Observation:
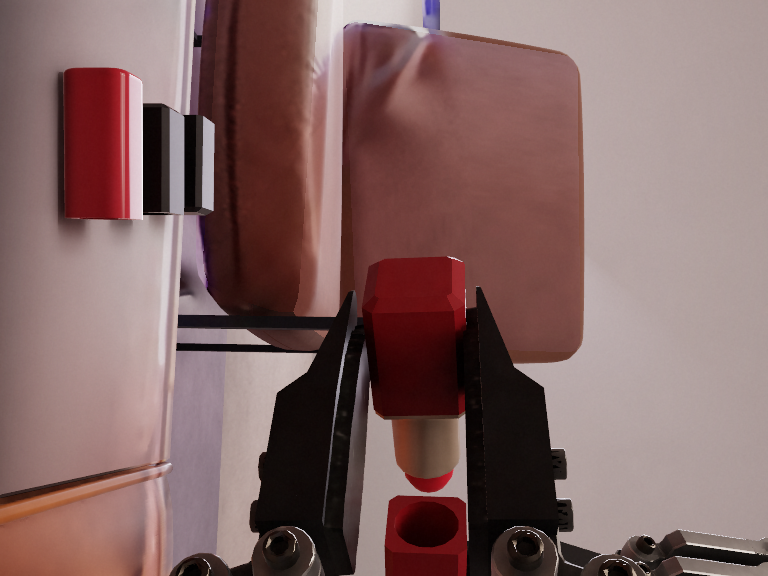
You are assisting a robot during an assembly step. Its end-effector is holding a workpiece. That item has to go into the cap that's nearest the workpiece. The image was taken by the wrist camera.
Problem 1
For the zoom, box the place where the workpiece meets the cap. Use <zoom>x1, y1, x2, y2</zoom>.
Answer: <zoom>320, 226, 670, 576</zoom>
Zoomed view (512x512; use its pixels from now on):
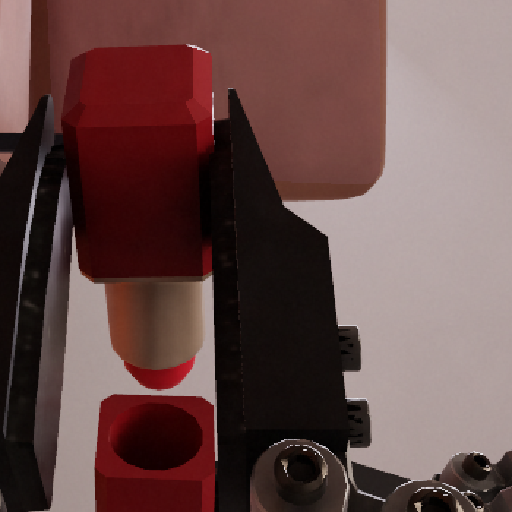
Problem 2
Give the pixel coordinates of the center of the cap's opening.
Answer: (155,435)
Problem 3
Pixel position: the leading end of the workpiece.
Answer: (160,376)
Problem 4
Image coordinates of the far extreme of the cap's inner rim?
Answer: (156,402)
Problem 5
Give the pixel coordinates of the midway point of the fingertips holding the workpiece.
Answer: (140,98)
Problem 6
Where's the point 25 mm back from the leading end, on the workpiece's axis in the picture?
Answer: (152,261)
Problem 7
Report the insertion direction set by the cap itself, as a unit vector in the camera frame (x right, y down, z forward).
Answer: [0.02, 0.89, 0.46]
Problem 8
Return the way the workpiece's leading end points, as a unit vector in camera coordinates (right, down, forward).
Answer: [0.08, 0.84, 0.53]
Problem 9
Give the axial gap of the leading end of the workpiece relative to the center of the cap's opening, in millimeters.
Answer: 17
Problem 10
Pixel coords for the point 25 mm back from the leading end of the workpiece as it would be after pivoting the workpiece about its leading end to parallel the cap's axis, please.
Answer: (161,252)
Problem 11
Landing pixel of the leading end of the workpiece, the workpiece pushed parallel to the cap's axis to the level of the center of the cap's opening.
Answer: (160,453)
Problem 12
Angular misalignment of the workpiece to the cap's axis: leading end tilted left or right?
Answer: right
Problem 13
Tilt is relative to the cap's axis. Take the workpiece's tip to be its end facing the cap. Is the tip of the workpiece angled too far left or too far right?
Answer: Too far right
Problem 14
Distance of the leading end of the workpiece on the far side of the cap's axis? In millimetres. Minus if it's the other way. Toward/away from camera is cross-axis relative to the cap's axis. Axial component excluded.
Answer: -4
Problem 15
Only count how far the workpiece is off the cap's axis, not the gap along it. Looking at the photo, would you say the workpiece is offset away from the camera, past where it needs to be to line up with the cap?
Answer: No
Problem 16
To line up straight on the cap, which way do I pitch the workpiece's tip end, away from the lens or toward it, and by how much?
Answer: Toward the lens, 5°
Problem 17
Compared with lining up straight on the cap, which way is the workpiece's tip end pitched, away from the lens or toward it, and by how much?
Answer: Away from the lens, 5°
